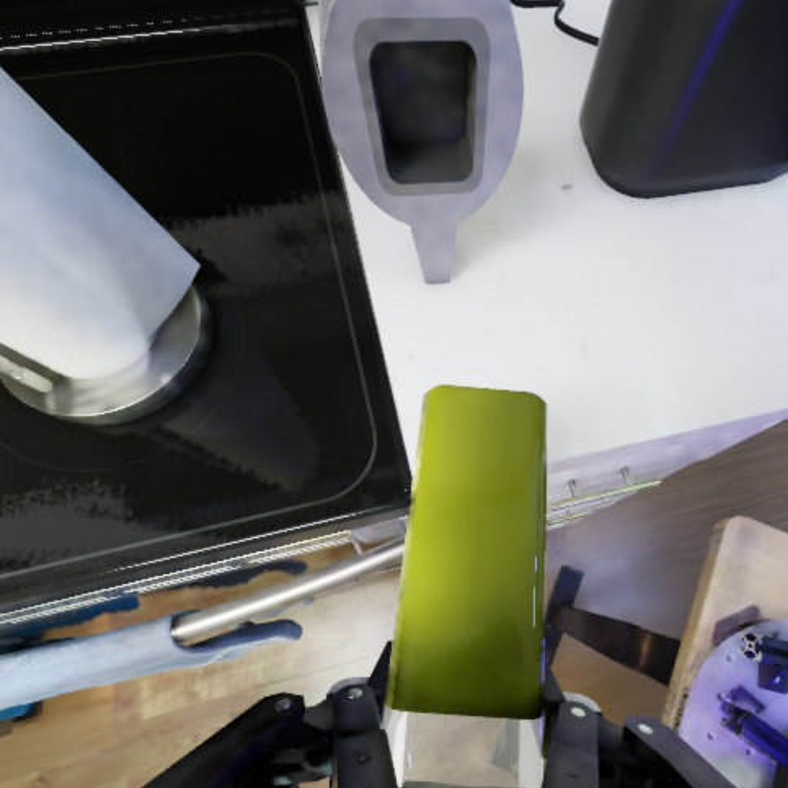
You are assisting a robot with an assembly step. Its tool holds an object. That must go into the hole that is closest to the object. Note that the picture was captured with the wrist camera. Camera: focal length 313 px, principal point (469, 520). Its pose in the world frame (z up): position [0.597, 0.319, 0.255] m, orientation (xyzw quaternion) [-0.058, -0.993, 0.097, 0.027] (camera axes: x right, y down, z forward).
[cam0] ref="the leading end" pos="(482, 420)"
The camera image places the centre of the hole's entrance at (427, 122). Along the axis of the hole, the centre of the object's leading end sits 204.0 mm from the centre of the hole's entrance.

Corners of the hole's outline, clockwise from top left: (364, 42), (478, 40), (472, 181), (389, 185)
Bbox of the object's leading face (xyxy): [425, 381, 548, 448]
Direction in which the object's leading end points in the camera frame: [0.07, -0.97, 0.24]
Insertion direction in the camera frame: [-0.12, -0.97, 0.19]
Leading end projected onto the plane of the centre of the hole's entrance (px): (441, 130)
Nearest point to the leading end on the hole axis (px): (465, 418)
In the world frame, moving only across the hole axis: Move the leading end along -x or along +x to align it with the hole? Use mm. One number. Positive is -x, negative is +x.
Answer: -8.8
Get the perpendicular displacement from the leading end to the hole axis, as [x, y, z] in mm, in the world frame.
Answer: [8.8, 0.0, 3.6]
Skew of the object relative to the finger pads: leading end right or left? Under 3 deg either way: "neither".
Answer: neither
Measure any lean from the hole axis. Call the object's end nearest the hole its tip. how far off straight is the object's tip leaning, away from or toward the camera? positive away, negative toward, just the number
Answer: +4°
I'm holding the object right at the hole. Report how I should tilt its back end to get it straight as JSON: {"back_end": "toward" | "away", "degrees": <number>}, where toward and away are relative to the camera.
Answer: {"back_end": "away", "degrees": 4}
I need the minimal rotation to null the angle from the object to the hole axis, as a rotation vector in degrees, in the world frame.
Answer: [-2, 0, 11]
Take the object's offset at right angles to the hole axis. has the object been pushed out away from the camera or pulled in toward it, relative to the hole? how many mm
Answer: pushed out away from the camera, 4.6 mm
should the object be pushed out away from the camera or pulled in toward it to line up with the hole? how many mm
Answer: pulled in toward the camera, 4.6 mm
